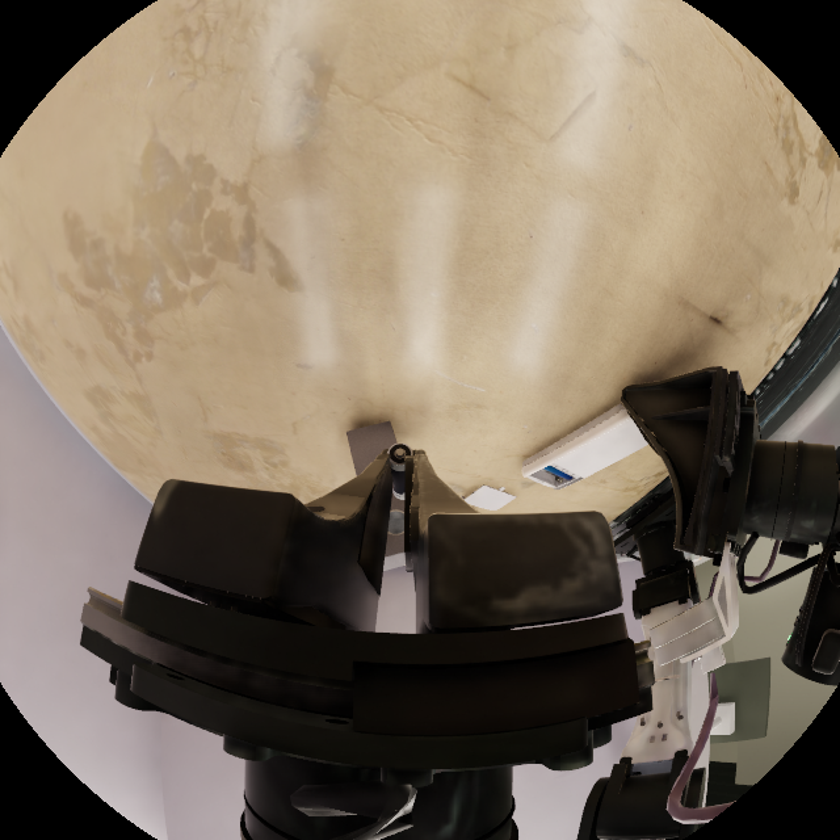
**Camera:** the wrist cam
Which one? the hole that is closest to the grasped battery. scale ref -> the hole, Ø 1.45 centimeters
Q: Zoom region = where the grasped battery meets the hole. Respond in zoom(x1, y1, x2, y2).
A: zoom(340, 430, 480, 570)
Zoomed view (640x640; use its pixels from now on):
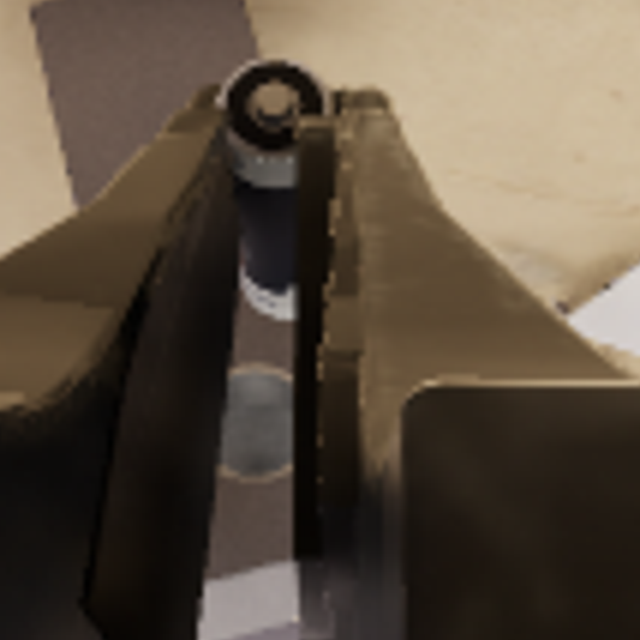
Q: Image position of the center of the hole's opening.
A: [255, 422]
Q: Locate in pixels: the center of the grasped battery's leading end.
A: [288, 278]
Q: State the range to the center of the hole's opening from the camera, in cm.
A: 20.5 cm
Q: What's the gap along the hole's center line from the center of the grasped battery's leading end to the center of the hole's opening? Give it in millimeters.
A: 32 mm
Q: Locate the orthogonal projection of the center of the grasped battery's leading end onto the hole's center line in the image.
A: [238, 318]
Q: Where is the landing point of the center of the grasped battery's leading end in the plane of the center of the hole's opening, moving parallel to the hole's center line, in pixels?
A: [298, 387]
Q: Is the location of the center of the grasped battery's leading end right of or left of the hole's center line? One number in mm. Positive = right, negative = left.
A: +6
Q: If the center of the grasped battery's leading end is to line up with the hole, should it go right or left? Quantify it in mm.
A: Left, 6 mm
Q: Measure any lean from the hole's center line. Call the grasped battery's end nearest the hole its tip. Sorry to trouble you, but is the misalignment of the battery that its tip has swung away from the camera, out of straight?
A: Yes
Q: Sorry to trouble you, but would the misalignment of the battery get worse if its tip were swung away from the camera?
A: Yes
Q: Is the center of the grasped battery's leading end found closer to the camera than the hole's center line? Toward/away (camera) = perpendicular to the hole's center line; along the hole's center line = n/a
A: No
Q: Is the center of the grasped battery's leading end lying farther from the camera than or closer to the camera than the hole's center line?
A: Farther
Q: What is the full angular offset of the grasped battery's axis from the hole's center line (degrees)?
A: 5 deg
